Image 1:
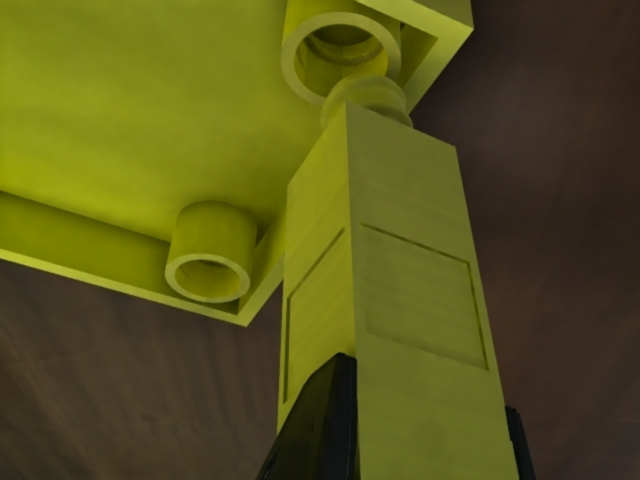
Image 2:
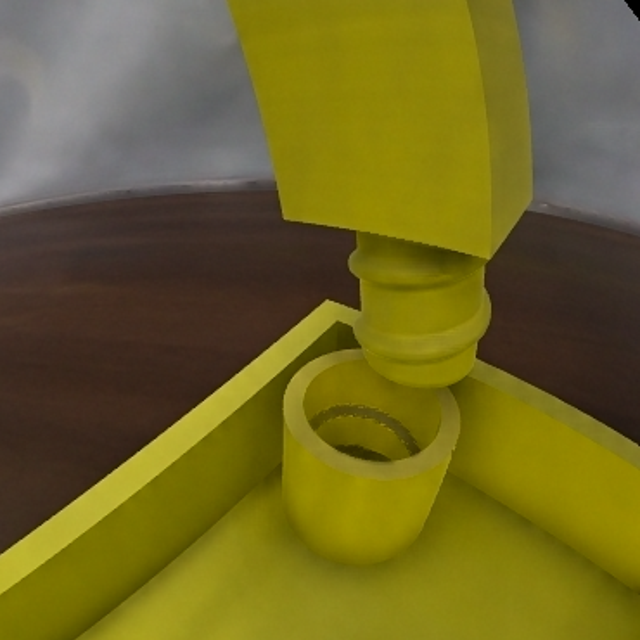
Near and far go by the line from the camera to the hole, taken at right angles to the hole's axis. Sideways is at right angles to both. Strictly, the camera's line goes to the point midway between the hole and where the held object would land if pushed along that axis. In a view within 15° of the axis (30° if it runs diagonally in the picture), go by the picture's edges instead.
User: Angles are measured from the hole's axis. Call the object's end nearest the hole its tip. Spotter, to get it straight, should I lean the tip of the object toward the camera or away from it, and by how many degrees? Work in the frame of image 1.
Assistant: Toward the camera, 4°
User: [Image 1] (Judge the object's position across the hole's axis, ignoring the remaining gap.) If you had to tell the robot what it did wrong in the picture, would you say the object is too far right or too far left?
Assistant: I'd say it's too far right.
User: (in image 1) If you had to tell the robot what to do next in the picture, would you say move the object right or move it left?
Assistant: I'd say move it left.
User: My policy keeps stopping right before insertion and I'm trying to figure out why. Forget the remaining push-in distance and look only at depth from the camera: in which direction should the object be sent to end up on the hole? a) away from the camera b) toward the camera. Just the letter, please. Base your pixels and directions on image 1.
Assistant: b
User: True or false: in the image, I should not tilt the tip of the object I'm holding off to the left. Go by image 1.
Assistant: True
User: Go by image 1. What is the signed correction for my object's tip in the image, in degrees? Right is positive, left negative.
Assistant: 3°
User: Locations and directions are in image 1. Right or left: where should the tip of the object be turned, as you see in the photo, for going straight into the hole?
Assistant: right
